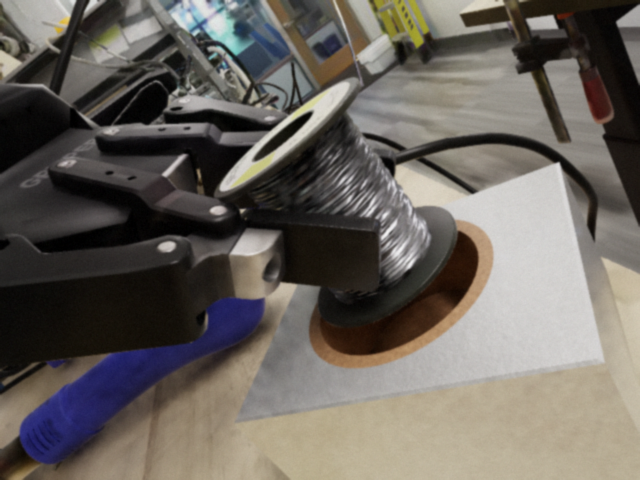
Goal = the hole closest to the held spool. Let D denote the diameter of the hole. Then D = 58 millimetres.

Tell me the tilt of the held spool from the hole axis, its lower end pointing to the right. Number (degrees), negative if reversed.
4

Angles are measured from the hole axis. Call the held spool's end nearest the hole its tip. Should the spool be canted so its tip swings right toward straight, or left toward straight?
Left

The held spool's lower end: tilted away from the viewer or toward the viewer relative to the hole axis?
Toward

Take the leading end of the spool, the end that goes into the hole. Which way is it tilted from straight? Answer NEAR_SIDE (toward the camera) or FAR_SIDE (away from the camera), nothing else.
NEAR_SIDE

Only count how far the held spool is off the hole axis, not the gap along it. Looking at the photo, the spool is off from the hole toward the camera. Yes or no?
No

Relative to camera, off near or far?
Far

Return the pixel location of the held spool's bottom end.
(384, 264)

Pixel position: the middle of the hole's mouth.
(393, 285)

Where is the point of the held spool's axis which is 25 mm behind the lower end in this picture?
(341, 210)

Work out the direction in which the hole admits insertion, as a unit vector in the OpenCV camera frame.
[0.54, 0.75, 0.39]

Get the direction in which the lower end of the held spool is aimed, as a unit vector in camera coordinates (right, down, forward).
[0.61, 0.71, 0.35]

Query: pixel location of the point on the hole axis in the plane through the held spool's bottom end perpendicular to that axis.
(387, 276)

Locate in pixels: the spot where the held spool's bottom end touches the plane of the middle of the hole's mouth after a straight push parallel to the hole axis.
(390, 273)
